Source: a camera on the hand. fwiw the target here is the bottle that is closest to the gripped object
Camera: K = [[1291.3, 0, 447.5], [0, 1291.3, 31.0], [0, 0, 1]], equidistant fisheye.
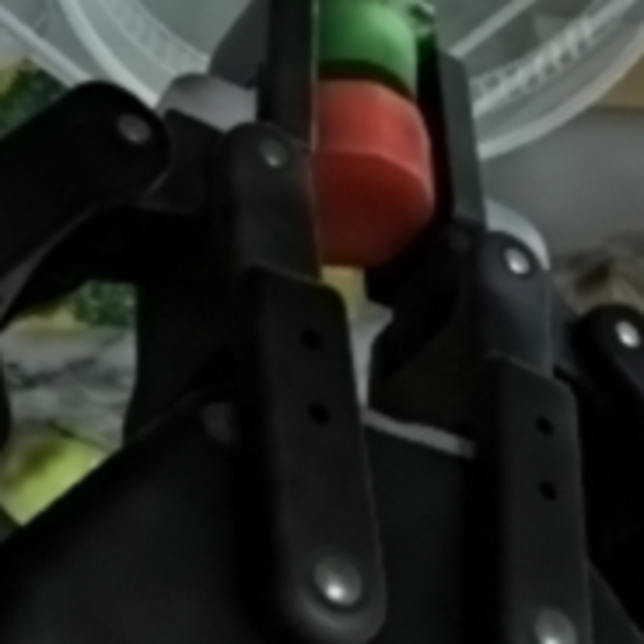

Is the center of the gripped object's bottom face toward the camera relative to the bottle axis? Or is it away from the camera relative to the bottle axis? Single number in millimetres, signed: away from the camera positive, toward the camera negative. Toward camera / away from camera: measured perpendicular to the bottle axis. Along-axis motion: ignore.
1.6
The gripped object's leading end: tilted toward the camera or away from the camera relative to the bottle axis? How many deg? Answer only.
0°
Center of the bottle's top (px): (346, 113)
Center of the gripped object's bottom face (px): (344, 140)
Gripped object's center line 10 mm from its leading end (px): (345, 189)
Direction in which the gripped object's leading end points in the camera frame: [-0.07, -0.61, 0.79]
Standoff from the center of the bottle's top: 4.1 mm
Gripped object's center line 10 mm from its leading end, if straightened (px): (345, 189)
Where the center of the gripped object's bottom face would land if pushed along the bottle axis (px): (344, 121)
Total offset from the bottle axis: 1.6 mm
